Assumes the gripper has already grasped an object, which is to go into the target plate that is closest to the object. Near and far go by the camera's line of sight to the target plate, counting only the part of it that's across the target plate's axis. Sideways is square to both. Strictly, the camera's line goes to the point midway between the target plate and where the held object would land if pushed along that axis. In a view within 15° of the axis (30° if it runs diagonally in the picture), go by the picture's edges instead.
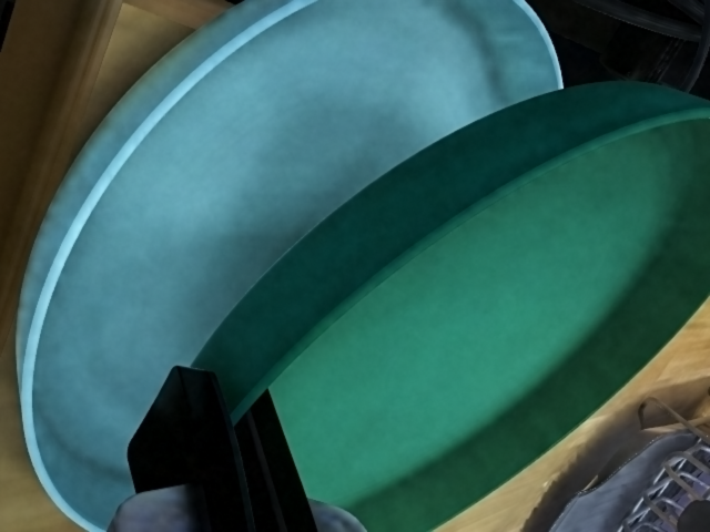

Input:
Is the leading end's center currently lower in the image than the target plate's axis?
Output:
no
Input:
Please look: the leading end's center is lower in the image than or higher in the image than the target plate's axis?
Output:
higher
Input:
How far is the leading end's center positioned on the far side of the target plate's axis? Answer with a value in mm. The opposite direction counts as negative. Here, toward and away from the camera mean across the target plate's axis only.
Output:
10.8
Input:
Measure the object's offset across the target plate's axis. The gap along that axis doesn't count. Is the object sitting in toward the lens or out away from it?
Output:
out
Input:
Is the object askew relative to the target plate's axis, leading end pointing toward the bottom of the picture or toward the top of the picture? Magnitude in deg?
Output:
12° up
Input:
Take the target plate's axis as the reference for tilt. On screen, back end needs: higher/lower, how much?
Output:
Higher, 12°
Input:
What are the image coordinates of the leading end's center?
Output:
(444, 341)
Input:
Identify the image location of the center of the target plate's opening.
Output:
(353, 300)
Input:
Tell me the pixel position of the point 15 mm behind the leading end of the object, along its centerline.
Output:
(476, 382)
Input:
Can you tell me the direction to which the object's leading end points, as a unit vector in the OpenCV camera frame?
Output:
[-0.51, -0.69, 0.52]
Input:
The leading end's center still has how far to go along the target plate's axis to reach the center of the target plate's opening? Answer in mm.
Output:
25.3 mm
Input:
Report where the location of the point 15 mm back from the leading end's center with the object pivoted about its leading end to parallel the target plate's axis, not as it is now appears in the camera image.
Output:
(484, 373)
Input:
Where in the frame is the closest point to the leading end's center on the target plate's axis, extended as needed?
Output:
(414, 351)
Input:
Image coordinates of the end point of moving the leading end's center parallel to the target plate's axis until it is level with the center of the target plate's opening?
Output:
(384, 292)
